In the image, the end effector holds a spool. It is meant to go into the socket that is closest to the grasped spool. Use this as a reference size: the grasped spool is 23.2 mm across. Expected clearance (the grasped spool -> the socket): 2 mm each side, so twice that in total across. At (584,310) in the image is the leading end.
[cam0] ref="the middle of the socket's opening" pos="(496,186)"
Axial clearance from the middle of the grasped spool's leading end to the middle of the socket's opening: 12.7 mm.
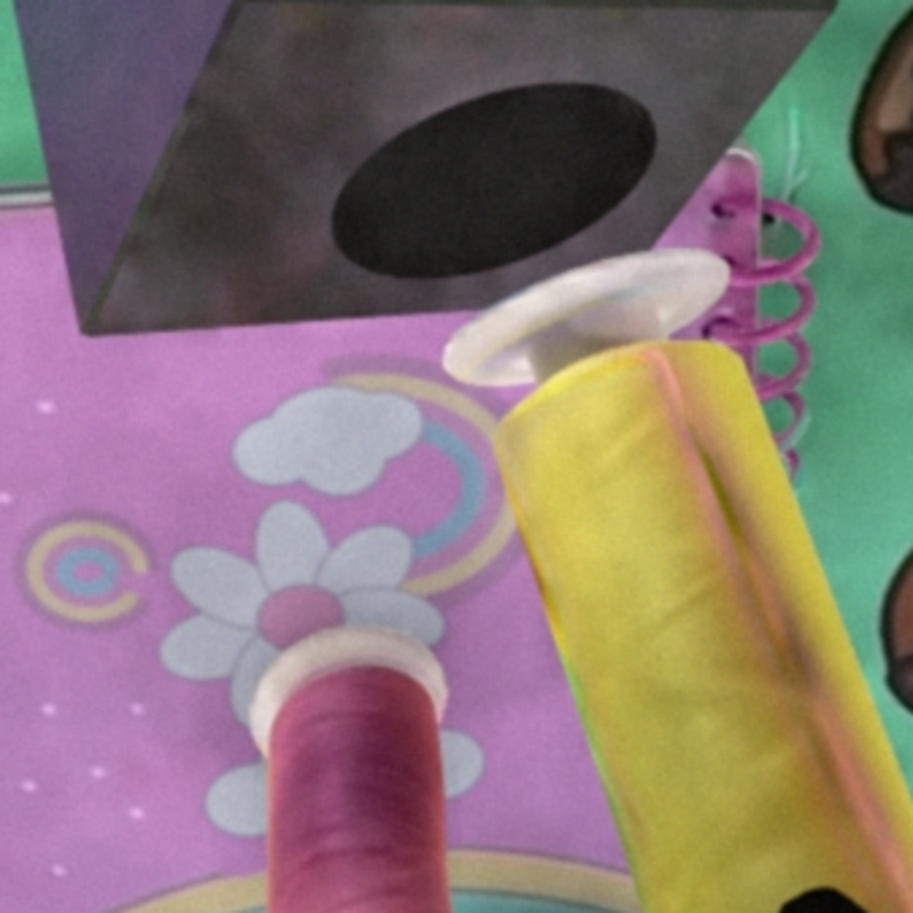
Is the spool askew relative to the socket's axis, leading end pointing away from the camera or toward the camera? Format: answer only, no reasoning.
Toward
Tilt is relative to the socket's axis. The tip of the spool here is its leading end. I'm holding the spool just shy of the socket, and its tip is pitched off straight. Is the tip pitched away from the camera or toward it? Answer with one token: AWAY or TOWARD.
TOWARD
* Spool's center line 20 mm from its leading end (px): (673,563)
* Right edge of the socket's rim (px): (657,128)
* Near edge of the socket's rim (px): (464,100)
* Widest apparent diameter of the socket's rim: 341 px
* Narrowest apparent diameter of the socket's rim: 169 px
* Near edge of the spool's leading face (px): (569,264)
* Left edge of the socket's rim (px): (333,244)
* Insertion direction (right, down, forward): [-0.31, -0.78, 0.55]
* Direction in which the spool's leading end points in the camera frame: [-0.32, -0.84, 0.43]
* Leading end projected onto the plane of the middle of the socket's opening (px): (534,173)
